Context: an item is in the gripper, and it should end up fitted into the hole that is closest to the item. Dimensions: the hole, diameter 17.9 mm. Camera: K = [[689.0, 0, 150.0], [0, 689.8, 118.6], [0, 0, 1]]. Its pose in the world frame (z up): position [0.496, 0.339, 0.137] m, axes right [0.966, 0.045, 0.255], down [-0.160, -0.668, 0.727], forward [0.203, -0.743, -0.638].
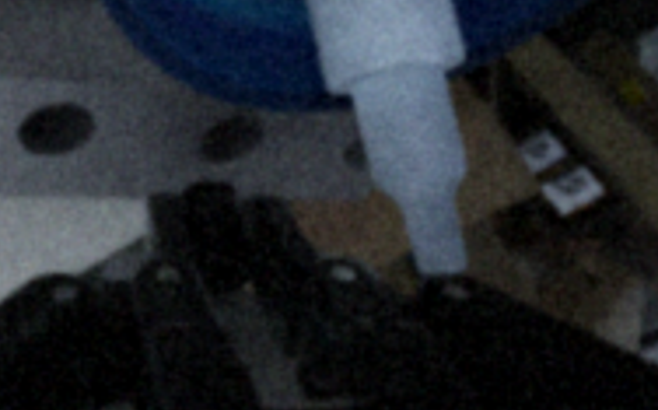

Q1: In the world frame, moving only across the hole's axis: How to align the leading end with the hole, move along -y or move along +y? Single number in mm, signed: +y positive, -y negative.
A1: 6.1
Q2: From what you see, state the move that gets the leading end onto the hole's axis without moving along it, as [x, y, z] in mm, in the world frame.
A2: [9.6, 6.1, 0.0]
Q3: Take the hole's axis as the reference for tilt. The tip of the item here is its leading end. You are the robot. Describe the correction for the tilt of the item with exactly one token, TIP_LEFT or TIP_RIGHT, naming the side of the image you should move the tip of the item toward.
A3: TIP_LEFT
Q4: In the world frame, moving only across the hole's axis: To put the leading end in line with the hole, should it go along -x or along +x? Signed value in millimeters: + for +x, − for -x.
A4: 9.6
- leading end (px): (207, 194)
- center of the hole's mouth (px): (232, 140)
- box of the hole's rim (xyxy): [199, 116, 264, 162]
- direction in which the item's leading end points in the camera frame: [-0.04, -0.81, 0.59]
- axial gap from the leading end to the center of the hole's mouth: 11.2 mm
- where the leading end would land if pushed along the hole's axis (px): (194, 161)
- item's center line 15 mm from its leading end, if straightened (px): (227, 244)
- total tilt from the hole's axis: 13°
